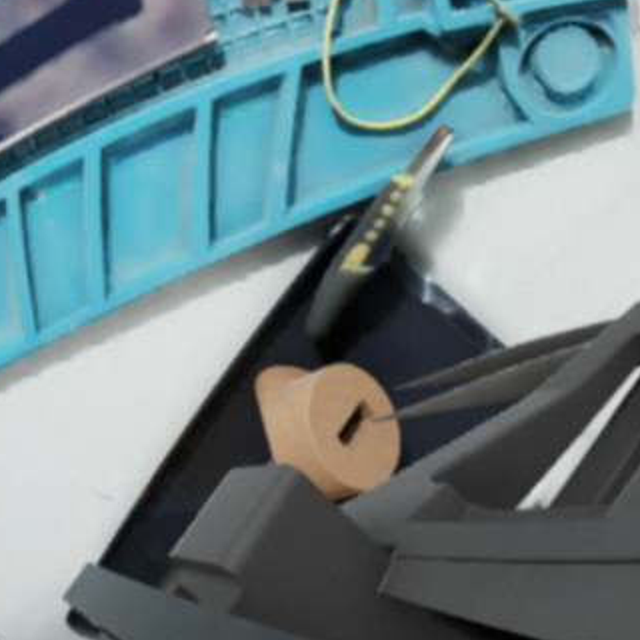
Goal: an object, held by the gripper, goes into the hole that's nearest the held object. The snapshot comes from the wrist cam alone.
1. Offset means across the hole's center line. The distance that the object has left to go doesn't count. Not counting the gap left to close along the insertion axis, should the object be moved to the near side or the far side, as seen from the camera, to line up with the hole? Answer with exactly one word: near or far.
far
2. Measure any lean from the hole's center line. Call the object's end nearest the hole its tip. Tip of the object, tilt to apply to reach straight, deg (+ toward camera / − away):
8°
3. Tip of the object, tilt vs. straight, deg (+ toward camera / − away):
-8°
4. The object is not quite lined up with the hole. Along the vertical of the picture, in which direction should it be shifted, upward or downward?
Downward
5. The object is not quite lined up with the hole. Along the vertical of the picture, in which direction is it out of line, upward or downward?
Upward
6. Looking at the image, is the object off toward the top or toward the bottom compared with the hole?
It's off toward the top of the image.
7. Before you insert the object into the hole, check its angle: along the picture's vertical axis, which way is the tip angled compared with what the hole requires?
Up
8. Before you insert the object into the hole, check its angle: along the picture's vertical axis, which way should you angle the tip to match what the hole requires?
Down
